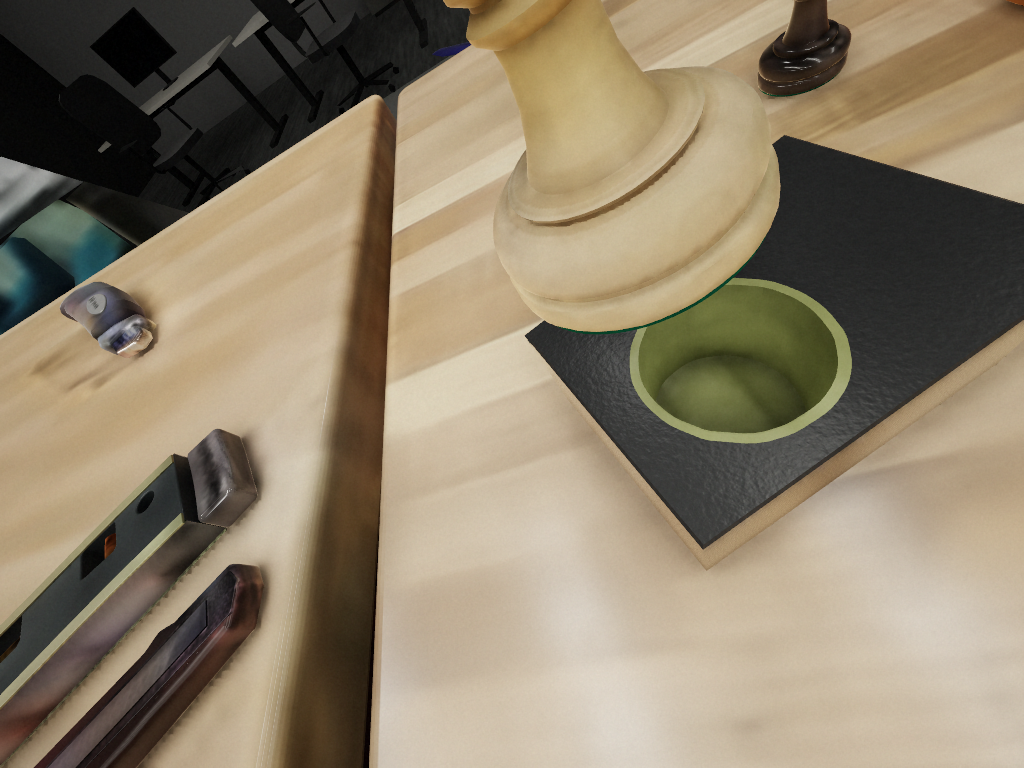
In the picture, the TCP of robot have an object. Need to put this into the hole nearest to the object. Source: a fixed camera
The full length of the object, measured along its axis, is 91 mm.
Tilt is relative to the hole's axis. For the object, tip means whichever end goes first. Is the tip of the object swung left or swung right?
It's swung right.
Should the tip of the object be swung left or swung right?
It should be swung left.
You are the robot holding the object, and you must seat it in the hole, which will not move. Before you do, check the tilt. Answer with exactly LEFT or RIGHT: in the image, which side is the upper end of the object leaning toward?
LEFT
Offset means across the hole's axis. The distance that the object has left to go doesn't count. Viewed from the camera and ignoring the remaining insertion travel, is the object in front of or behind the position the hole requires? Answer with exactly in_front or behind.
in_front
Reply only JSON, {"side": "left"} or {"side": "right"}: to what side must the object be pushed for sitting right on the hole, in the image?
{"side": "right"}
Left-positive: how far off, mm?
12 mm
